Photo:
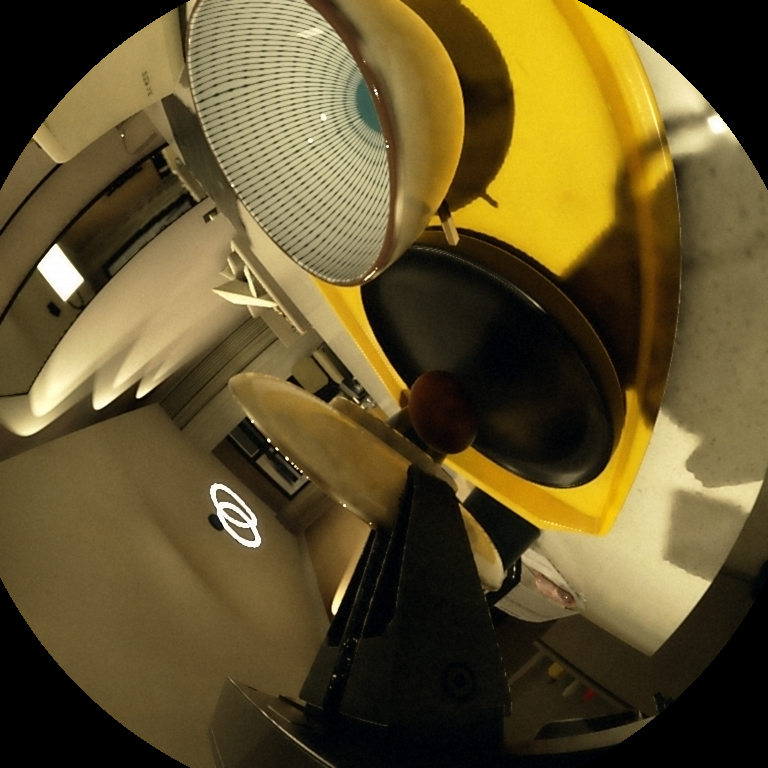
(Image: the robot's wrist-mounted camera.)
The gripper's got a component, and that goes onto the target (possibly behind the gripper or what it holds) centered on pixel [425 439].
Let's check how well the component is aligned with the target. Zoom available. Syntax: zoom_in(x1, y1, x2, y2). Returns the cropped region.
zoom_in(280, 360, 480, 560)
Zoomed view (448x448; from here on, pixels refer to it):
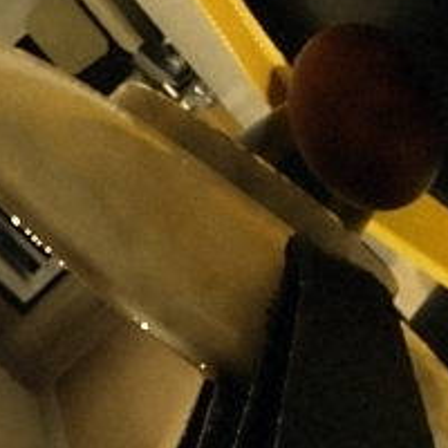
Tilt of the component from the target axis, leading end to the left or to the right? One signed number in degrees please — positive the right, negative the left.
-8
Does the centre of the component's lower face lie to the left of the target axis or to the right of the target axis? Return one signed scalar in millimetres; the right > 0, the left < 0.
-9.5
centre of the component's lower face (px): (261, 190)
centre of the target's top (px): (324, 177)
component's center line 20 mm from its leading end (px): (213, 252)
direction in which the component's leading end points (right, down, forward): [0.61, -0.75, 0.25]
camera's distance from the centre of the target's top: 18.8 cm
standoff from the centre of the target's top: 17.2 mm
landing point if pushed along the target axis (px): (307, 144)
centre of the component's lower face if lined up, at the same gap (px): (282, 220)
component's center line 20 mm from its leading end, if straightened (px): (204, 245)
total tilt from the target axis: 8°
